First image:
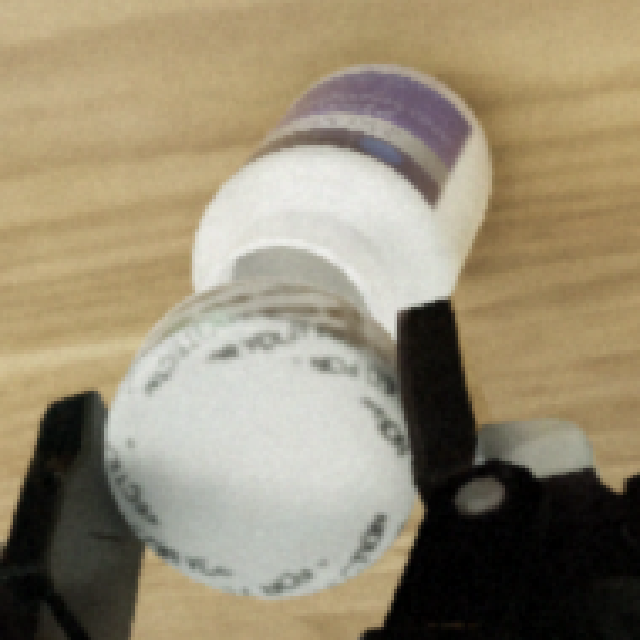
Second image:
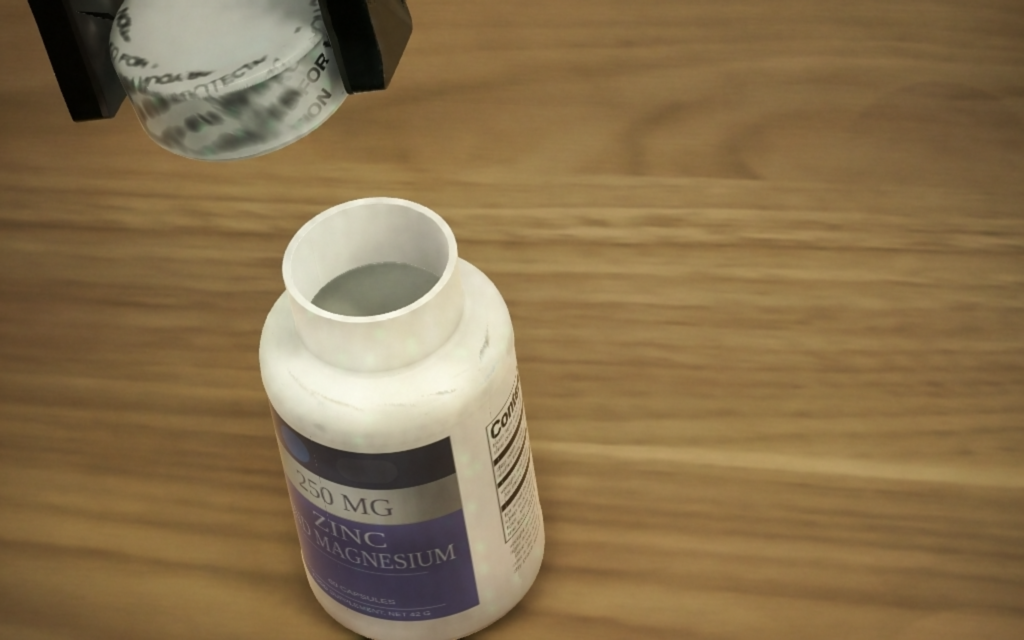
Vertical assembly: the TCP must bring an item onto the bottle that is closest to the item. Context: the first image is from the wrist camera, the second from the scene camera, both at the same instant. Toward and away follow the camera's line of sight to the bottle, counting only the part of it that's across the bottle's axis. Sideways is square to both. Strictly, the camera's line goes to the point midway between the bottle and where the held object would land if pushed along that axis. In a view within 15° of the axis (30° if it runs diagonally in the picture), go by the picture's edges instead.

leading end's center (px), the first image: x=272, y=408
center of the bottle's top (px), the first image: x=287, y=325
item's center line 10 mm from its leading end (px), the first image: x=264, y=441
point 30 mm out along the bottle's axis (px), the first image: x=237, y=407
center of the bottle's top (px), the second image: x=369, y=258
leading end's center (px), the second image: x=252, y=85
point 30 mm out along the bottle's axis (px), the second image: x=345, y=135
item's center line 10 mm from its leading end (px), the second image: x=233, y=41
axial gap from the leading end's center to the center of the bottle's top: 47.0 mm
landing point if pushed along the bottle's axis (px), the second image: x=294, y=281
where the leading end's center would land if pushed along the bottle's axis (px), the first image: x=347, y=276
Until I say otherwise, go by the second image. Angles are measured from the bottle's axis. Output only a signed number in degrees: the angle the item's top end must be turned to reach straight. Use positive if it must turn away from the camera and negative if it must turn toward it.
-2.8
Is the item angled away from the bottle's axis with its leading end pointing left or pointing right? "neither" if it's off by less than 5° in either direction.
right
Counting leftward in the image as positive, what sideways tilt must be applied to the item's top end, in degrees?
-8.5°
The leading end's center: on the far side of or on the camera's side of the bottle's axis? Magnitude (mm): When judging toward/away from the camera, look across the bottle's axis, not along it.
camera's side, 2.0 mm
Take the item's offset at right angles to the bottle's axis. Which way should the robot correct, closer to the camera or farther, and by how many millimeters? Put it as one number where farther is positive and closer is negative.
+2.0 mm
